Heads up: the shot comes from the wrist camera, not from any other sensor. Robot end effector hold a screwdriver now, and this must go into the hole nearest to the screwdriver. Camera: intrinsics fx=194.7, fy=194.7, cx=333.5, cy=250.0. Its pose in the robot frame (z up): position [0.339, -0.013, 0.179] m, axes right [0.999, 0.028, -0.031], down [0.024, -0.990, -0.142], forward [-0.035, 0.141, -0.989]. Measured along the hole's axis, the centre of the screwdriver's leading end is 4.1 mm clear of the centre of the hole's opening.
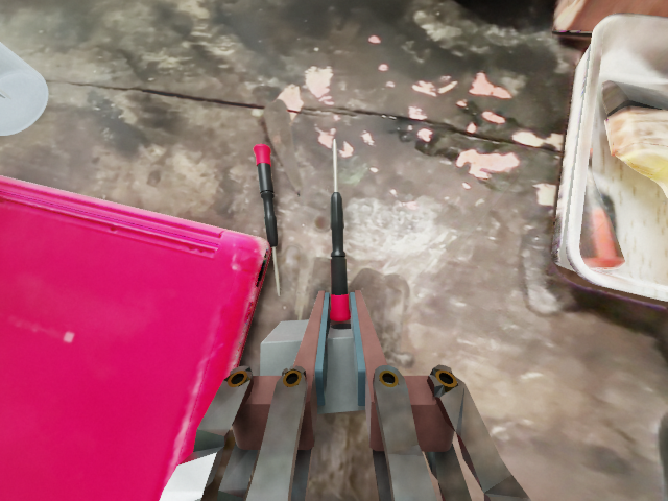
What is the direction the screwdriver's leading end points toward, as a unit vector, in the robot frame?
[0.06, -1.00, -0.07]

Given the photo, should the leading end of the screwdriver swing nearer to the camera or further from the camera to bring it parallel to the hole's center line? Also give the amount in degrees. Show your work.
If it were straight, the screwdriver would be seen about 79° from end-on
It's seen about 75° from end-on
Its rear end leans 79 - 75 = 4° nearer to the camera, so its leading end points further from the camera
Answer: nearer, 4 deg

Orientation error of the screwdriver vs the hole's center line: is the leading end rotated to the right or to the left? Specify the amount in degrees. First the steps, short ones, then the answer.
Leading end at (340, 318)
50 mm back along its center line: (337, 243)
If it were straight, that would be at (337, 243)
The difference has a component of 0.6 px to the right
At about 1.45 px/mm, that's 0.6 / 1.45 = 0.4 mm
Its rear end leans asin(0.4 / 50) = 0° that way
Answer: 0 deg
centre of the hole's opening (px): (343, 326)
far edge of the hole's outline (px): (342, 323)
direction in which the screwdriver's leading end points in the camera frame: [0.03, 1.00, -0.07]
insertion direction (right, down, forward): [0.04, 0.99, -0.14]
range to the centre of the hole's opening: 13.3 cm
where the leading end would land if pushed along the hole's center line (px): (340, 324)
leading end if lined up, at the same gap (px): (342, 319)
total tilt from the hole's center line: 4 deg
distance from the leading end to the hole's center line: 4.5 mm
